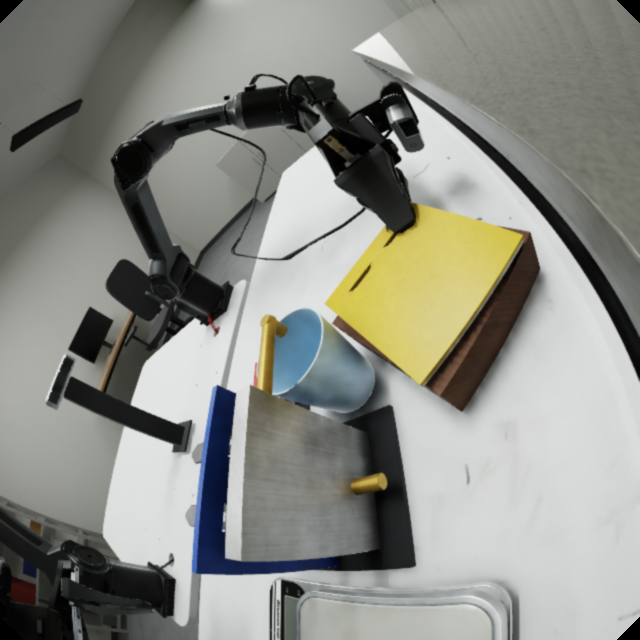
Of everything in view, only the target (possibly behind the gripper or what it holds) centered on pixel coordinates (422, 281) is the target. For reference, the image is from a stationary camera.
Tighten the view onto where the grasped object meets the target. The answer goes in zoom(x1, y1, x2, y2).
zoom(250, 100, 610, 460)
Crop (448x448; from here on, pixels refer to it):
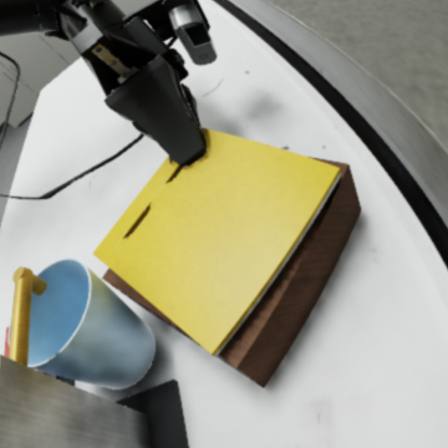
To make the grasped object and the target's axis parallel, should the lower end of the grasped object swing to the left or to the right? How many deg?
Right, 1 deg
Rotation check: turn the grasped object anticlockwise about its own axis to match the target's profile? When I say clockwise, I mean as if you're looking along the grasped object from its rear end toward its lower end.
Yes
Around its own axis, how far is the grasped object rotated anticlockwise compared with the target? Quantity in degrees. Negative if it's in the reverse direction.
-6
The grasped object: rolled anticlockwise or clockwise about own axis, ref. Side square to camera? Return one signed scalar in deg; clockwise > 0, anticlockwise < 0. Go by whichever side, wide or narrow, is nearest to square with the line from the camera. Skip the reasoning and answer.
-20
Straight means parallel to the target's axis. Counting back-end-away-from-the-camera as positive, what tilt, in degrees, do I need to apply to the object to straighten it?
4 degrees
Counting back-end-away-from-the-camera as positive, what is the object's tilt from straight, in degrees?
-4 degrees
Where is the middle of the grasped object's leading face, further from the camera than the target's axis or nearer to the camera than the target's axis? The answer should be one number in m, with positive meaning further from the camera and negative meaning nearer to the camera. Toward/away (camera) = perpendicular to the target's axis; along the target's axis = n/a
-0.0008
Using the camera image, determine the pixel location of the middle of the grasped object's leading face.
(207, 219)
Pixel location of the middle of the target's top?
(214, 226)
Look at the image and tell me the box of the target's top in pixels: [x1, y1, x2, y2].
[100, 141, 349, 368]
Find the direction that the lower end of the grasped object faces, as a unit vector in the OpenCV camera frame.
[0.64, 0.43, 0.64]
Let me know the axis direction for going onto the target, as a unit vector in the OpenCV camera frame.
[0.67, 0.47, 0.58]
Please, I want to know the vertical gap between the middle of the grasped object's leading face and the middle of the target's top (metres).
0.0089 m
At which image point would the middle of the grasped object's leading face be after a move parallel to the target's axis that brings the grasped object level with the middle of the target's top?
(213, 227)
